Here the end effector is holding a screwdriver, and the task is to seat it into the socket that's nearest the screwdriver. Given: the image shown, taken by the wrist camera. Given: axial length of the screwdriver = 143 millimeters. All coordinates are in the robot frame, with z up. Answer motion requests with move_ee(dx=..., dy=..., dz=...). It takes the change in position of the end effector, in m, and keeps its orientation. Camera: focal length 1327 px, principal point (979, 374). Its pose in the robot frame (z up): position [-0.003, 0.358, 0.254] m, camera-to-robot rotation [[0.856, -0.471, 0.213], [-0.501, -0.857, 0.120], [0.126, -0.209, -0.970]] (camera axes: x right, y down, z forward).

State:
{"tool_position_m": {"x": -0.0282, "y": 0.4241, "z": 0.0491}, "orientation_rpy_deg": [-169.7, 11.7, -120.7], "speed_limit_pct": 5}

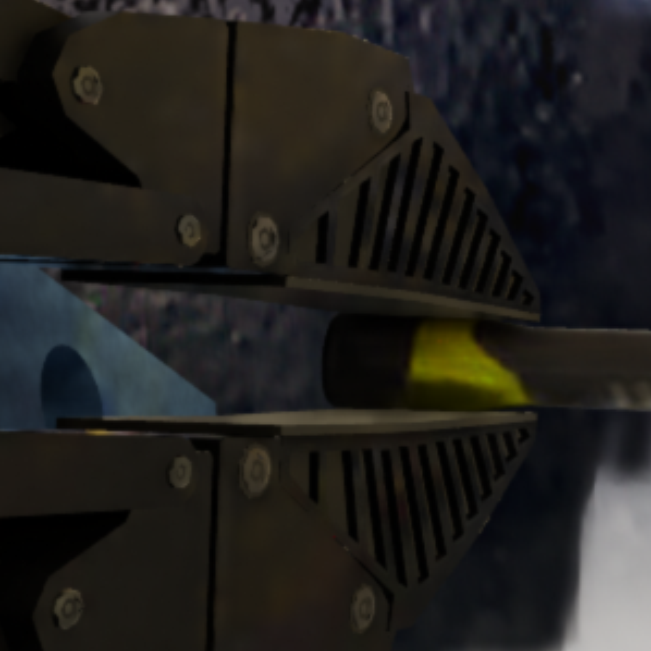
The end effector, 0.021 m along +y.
move_ee(dx=0.0000, dy=0.0210, dz=0.0000)

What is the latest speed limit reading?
5%
